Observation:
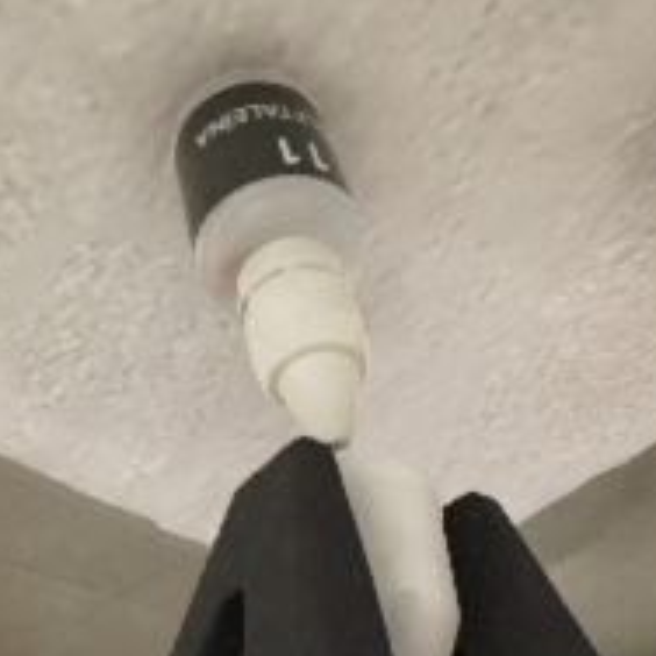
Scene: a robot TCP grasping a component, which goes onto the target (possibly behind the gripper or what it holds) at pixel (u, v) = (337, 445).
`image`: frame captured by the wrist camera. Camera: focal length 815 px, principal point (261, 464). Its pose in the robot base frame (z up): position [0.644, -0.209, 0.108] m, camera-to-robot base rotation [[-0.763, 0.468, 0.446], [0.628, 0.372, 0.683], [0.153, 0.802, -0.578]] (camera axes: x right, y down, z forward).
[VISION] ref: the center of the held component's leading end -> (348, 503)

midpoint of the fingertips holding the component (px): (365, 487)
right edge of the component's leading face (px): (438, 489)
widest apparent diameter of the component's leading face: 180 px
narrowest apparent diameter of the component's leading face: 93 px
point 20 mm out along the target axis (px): (382, 617)
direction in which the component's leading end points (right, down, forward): [-0.05, -0.82, 0.56]
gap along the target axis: 4.0 mm
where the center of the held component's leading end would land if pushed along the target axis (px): (340, 473)
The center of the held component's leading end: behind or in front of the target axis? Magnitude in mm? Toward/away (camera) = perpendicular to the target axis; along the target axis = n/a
5.4 mm behind
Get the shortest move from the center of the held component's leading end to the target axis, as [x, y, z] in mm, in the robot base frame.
[-2.7, -4.6, 0.0]
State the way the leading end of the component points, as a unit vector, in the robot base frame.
[-0.10, 0.05, -0.99]
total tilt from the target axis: 6°
